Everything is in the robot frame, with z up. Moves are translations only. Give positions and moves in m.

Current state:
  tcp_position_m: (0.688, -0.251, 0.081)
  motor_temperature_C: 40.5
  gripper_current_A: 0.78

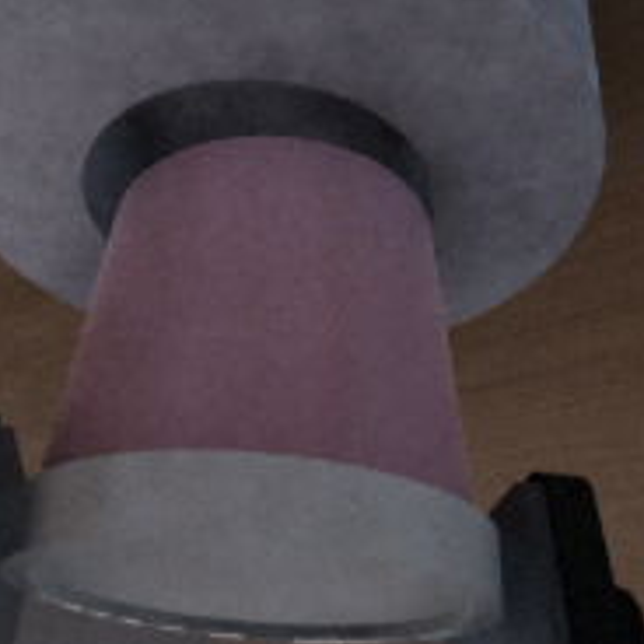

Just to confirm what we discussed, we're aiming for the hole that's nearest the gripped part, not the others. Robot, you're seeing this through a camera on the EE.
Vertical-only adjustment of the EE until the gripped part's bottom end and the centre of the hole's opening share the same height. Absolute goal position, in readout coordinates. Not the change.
(0.688, -0.251, 0.076)
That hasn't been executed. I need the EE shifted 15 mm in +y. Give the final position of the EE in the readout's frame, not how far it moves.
(0.688, -0.236, 0.081)
